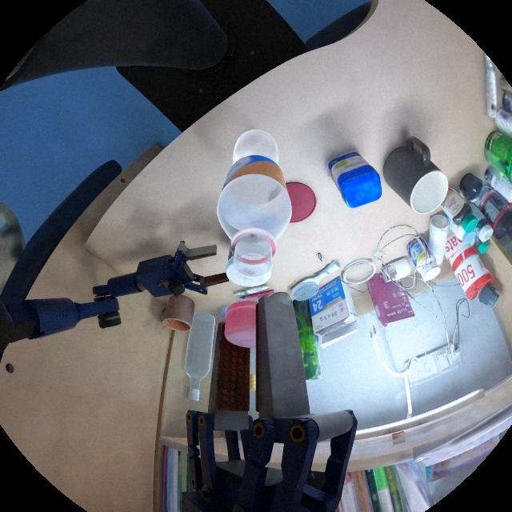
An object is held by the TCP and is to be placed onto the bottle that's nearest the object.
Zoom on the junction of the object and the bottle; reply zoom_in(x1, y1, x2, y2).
zoom_in(170, 190, 330, 350)
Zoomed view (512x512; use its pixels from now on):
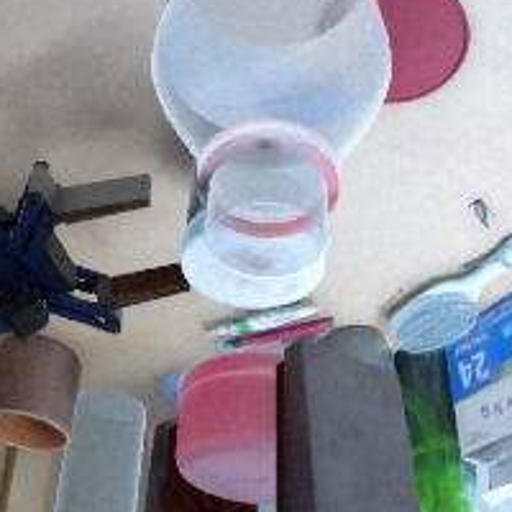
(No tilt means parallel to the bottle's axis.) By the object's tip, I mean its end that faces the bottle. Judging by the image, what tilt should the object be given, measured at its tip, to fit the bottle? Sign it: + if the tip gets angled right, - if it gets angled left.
-3°
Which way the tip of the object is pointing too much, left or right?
It points too much to the right.
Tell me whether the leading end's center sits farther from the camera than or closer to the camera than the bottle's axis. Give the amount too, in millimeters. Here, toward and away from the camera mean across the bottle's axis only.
farther, 4.4 mm
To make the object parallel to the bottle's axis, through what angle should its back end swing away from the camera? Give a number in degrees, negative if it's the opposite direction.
1
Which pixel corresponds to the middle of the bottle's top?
[266, 242]
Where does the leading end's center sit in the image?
[268, 395]
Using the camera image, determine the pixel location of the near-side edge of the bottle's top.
[267, 198]
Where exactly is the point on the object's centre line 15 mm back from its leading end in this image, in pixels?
[263, 470]
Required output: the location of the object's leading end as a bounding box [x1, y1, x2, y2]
[182, 350, 354, 431]
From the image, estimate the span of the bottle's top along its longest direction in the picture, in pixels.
125 px
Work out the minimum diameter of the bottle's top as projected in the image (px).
80 px
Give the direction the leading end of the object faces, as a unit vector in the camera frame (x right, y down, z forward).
[0.05, -0.72, 0.69]
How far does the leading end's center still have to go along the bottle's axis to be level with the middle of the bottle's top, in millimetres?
33.2 mm
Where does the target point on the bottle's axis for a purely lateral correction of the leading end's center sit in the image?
[263, 383]
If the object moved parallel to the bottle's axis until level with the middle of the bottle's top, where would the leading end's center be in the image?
[270, 255]
